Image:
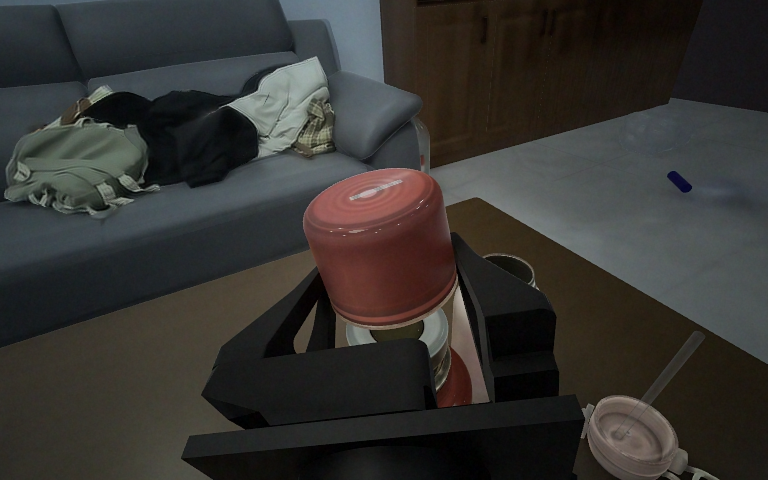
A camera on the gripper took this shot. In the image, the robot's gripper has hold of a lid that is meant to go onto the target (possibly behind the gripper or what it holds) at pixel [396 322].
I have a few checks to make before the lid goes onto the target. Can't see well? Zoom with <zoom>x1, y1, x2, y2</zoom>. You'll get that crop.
<zoom>230, 150, 540, 460</zoom>
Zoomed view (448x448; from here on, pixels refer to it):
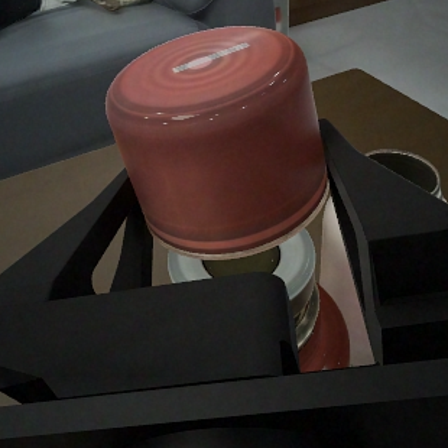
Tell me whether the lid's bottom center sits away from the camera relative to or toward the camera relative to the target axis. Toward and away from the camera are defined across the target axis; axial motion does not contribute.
Away
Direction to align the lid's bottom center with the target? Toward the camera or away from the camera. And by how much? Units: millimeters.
9.9 mm toward
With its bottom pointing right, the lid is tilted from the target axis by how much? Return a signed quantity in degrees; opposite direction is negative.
9
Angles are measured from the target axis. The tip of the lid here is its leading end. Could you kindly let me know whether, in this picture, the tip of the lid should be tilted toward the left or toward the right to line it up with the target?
The tip should be tilted toward the left.
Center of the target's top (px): (240, 248)
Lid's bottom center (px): (235, 190)
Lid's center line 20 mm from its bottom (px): (222, 142)
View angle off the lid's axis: 52 degrees
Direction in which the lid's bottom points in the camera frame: [0.22, 0.83, 0.52]
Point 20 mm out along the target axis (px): (238, 204)
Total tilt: 10 degrees
